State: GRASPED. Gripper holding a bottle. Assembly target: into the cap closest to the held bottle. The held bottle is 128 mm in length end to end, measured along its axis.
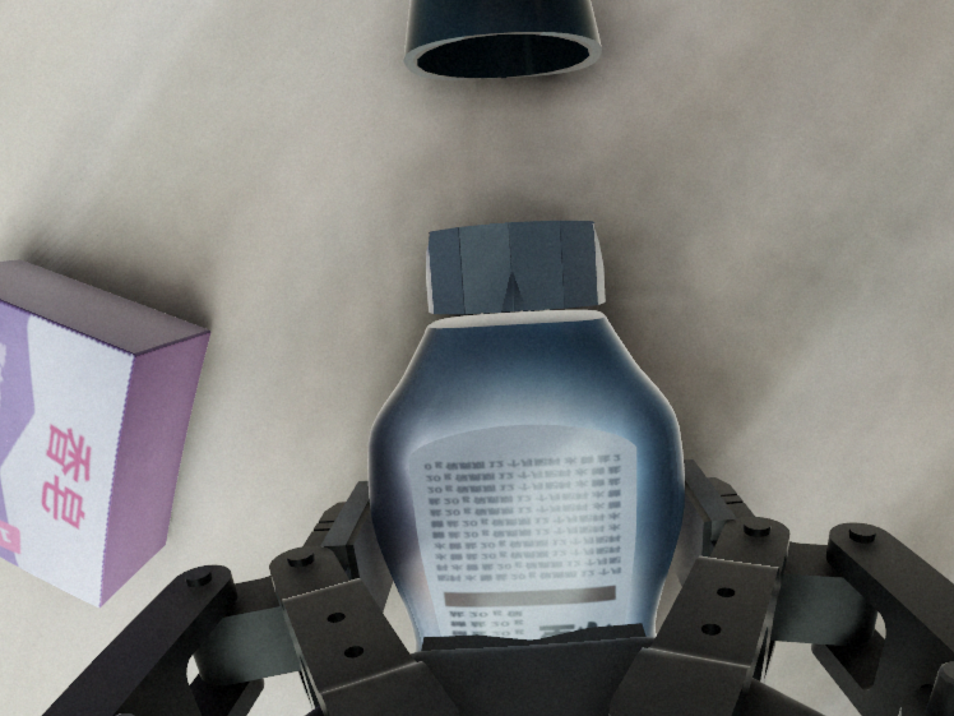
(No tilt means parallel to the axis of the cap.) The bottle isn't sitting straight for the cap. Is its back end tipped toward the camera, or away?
Toward
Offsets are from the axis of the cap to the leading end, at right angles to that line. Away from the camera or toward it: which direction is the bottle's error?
Toward the camera.
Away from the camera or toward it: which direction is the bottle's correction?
Away from the camera.
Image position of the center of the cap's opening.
(502, 58)
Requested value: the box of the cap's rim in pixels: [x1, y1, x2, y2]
[417, 34, 589, 77]
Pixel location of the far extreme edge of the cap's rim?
(503, 77)
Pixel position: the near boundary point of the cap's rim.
(501, 34)
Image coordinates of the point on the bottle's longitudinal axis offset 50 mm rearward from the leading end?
(525, 469)
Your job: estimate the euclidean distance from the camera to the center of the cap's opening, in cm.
14.1 cm
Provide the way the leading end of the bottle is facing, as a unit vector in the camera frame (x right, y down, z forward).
[-0.06, -0.95, -0.30]
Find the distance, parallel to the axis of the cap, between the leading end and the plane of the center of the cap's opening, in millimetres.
36 mm
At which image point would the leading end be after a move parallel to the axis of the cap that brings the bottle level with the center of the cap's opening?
(501, 53)
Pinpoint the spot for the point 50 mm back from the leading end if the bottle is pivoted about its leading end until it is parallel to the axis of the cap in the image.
(525, 464)
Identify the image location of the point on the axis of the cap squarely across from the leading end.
(512, 227)
